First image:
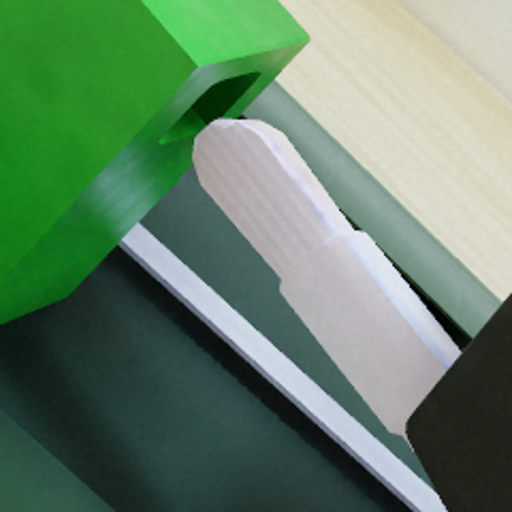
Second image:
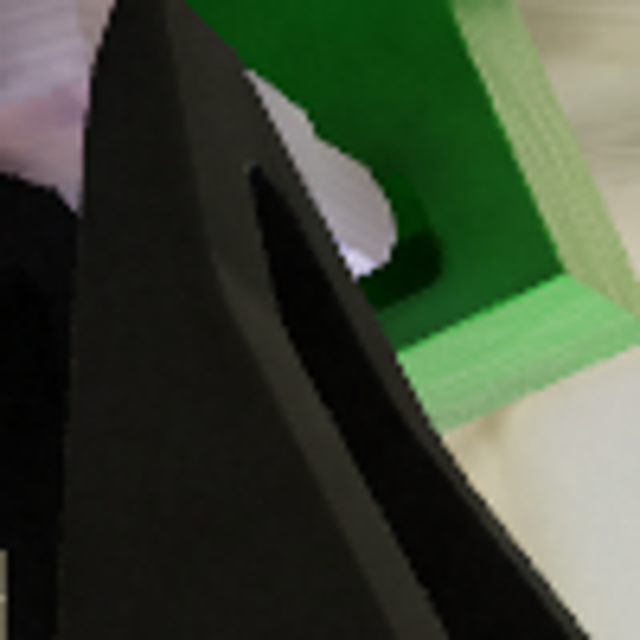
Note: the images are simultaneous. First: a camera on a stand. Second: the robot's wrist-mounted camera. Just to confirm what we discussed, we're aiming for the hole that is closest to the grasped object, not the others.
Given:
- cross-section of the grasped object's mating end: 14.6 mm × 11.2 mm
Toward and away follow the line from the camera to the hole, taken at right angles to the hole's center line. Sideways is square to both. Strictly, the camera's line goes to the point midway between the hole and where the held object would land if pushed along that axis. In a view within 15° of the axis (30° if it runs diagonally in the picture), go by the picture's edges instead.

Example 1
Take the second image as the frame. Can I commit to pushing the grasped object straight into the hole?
No. Tilt the grasped object's rear end 2° down in the image, pivoting on its leading end. Twist it 13° counterclockwise, as seen from its rear end. Shift the grasped object 2 mm toward the camera. Then push it straight in.
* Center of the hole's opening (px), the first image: x=211, y=107
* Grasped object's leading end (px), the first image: x=219, y=129
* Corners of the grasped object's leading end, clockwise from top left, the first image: x=181, y=147, x=225, y=109, x=256, y=111, x=214, y=148
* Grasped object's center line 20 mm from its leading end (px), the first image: x=318, y=254
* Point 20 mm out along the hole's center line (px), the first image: x=315, y=228
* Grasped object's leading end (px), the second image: x=330, y=240
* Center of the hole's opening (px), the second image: x=357, y=254
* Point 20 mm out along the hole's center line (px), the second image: x=279, y=217
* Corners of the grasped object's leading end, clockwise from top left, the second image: x=261, y=218, x=389, y=187, x=401, y=262, x=271, y=292
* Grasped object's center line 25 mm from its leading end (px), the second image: x=222, y=177
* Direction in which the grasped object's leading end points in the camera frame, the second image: [0.35, 0.24, 0.91]
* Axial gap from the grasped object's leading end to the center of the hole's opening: 2 mm
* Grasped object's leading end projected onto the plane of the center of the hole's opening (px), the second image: x=339, y=244
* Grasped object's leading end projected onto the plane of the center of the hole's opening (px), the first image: x=207, y=115
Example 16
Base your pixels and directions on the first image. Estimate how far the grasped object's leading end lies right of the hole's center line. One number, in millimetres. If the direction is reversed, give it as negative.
-1
